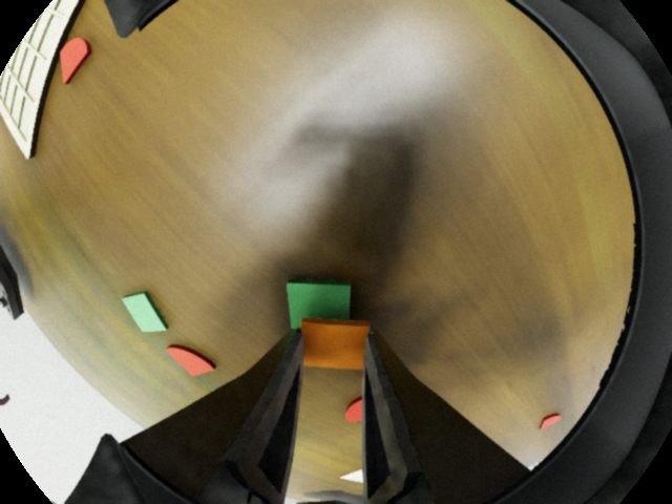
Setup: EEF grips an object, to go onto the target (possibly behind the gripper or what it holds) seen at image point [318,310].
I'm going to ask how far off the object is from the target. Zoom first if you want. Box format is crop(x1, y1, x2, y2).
crop(220, 260, 400, 440)
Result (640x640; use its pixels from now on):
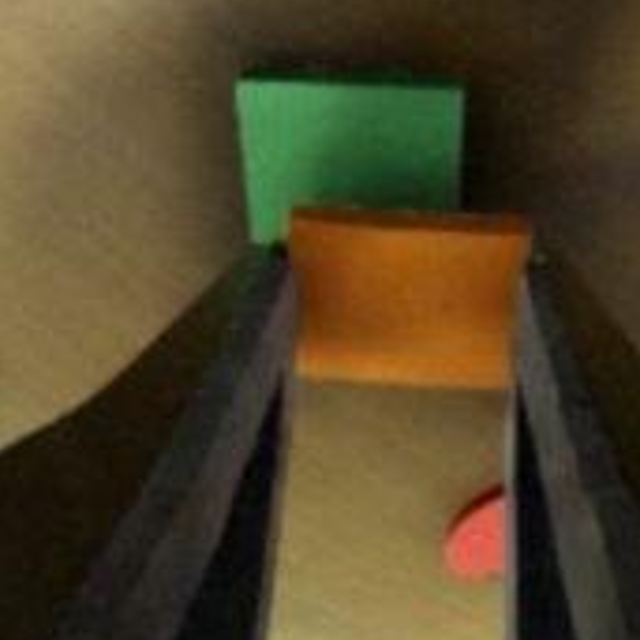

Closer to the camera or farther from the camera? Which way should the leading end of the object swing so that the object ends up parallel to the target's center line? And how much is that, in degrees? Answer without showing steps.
Farther, 1°

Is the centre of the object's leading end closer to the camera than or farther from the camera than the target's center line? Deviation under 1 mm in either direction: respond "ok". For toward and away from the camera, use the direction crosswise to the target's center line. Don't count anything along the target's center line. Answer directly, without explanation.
Farther

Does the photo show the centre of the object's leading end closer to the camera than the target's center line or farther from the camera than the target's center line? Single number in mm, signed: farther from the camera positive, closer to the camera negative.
7.9

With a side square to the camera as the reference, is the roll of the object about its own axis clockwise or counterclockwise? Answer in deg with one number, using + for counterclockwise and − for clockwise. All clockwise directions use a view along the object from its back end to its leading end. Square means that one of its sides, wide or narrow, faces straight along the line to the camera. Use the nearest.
2
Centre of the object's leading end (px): [406, 293]
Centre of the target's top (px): [350, 177]
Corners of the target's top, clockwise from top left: [233, 78], [465, 89], [456, 263], [252, 250]
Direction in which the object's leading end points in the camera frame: [0.06, -0.44, 0.90]
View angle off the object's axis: 46°
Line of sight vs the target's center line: 39°
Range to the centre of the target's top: 10.6 cm
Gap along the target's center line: 9.2 mm
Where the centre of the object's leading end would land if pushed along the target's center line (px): [412, 238]
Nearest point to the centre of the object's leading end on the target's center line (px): [340, 230]
